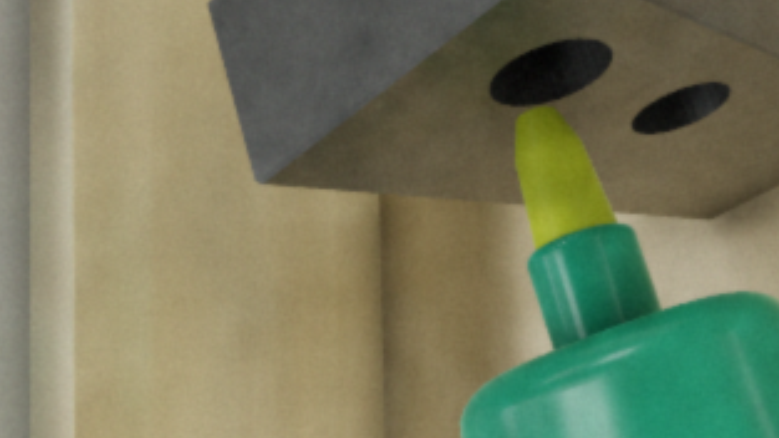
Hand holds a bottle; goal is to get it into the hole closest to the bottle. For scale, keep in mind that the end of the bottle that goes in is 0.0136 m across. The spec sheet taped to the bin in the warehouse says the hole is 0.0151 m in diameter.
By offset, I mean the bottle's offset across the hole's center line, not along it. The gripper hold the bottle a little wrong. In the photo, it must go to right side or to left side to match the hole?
Right side

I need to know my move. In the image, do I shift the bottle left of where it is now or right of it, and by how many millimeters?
Right of it, 3.3 mm

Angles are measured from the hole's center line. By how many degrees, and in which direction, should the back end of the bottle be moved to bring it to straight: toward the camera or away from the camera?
3°, toward the camera

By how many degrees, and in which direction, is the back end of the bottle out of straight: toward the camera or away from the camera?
3°, away from the camera

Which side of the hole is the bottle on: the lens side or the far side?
the far side

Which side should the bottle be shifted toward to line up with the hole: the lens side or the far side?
the lens side
